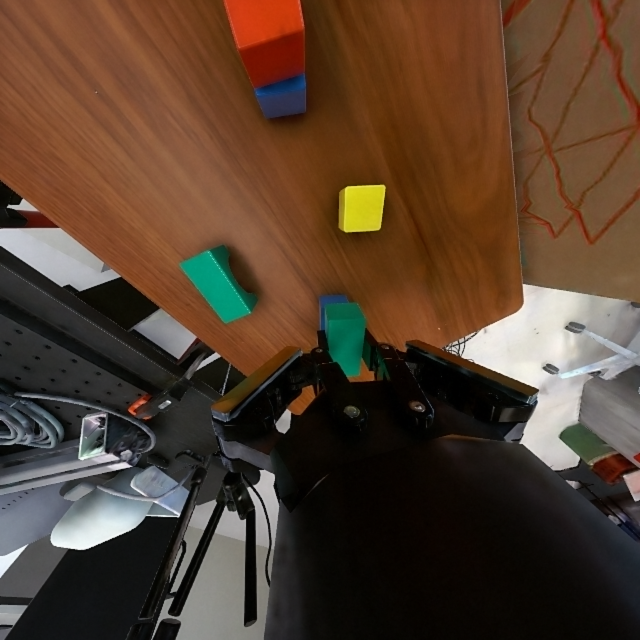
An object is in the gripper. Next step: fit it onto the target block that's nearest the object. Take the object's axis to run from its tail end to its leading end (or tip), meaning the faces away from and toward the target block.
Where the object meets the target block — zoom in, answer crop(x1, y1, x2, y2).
crop(280, 250, 420, 390)
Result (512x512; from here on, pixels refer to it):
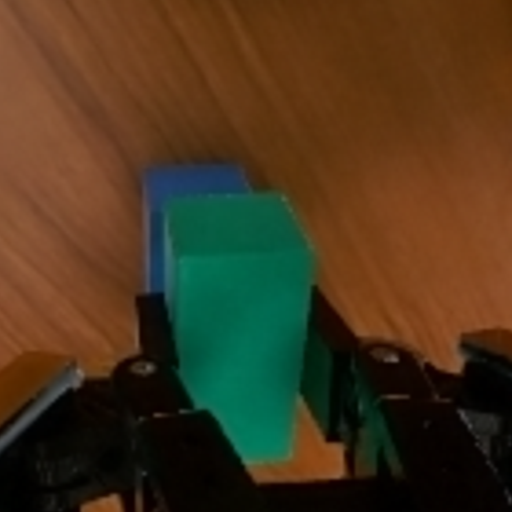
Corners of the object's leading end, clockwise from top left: (162, 195), (284, 190), (266, 383), (164, 388)
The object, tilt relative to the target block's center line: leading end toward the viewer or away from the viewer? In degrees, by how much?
Toward, 0.6°
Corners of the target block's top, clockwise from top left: (147, 209), (262, 204), (248, 387), (151, 392)
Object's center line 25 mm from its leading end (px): (235, 359)
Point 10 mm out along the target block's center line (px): (207, 327)
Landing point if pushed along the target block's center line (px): (213, 277)
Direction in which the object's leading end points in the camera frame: [-0.05, -0.51, 0.86]
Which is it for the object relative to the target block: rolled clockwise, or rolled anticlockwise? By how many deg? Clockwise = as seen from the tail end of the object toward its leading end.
Anticlockwise, 0.2°
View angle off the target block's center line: 35.0°
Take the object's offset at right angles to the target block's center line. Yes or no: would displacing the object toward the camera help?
No
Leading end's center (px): (219, 297)
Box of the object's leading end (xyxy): [162, 190, 284, 388]
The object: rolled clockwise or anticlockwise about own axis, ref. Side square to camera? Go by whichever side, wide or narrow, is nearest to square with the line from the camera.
Clockwise
